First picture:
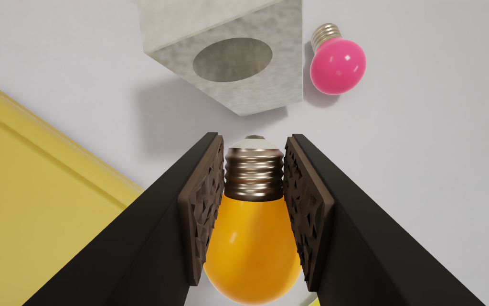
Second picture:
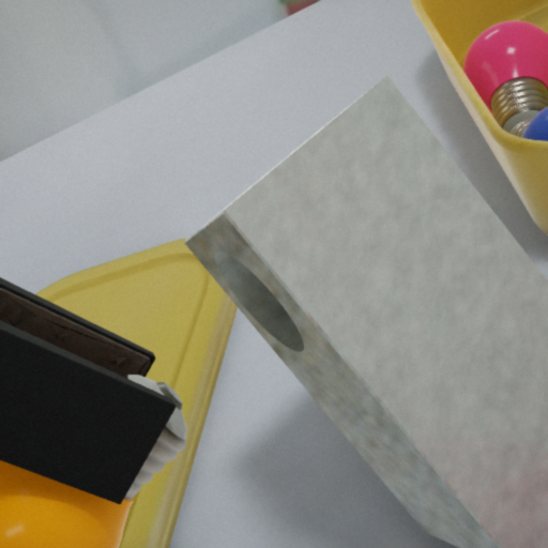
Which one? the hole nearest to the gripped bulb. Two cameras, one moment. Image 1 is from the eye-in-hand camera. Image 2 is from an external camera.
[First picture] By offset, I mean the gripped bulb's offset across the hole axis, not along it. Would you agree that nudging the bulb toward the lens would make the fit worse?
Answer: No
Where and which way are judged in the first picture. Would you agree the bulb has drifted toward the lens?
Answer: No
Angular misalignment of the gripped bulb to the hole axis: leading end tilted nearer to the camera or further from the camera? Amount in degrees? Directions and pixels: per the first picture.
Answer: nearer, 5°
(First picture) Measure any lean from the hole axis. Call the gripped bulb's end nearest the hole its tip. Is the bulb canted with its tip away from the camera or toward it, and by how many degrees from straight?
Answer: Tip toward the camera, 5°
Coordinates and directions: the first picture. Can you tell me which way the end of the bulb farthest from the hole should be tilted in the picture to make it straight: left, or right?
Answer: Right
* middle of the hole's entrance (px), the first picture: [233, 64]
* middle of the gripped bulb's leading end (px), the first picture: [254, 134]
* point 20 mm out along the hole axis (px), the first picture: [241, 109]
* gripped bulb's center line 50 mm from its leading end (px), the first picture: [251, 251]
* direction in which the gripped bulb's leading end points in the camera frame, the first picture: [0.02, -1.00, -0.02]
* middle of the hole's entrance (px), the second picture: [258, 302]
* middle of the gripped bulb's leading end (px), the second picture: [174, 391]
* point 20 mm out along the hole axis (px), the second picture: [200, 353]
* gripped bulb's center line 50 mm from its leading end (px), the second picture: [20, 529]
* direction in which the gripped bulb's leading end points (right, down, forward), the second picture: [0.74, -0.67, 0.05]
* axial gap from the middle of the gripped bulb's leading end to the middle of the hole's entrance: 31.3 mm
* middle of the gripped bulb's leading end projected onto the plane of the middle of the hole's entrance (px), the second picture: [267, 308]
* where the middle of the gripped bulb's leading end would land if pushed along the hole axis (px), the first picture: [242, 64]
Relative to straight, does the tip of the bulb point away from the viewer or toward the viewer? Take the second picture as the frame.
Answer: toward
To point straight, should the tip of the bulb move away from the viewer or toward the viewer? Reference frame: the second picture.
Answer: away
